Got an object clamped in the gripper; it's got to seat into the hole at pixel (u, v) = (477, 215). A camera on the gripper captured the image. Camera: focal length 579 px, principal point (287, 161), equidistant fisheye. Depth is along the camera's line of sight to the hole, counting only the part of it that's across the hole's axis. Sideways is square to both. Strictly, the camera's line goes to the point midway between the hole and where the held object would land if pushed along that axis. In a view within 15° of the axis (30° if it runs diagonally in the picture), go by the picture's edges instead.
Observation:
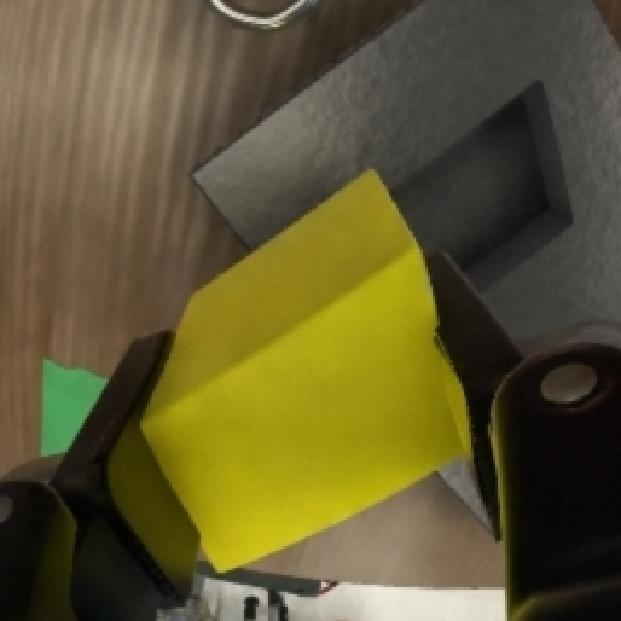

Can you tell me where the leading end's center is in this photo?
(303, 304)

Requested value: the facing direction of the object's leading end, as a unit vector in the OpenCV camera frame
[0.03, -0.19, 0.98]

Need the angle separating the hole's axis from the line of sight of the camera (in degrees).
22°

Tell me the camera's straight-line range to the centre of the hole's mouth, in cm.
11.2 cm

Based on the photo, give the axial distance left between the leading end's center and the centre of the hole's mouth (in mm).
9.0 mm

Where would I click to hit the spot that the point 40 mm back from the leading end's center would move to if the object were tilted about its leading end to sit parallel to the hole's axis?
(302, 440)

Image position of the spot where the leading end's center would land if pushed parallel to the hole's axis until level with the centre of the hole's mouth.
(303, 286)

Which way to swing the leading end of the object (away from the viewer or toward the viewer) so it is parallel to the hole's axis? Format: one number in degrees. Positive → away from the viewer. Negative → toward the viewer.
1

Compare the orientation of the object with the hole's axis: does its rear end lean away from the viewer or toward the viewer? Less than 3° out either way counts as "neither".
neither

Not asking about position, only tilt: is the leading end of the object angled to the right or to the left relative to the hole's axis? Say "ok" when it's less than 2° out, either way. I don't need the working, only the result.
ok

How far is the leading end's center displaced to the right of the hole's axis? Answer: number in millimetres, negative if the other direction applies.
-35.9

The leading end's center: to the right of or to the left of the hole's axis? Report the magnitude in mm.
left, 35.9 mm
